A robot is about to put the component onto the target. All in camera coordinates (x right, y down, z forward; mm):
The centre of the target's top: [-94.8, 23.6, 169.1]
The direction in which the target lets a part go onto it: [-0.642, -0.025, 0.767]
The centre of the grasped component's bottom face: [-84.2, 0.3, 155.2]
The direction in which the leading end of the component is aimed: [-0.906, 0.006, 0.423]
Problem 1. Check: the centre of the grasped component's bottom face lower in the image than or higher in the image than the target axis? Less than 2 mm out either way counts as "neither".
higher
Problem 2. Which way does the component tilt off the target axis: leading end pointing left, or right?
left
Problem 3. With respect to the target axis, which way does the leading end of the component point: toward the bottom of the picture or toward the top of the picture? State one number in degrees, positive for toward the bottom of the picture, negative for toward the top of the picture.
1
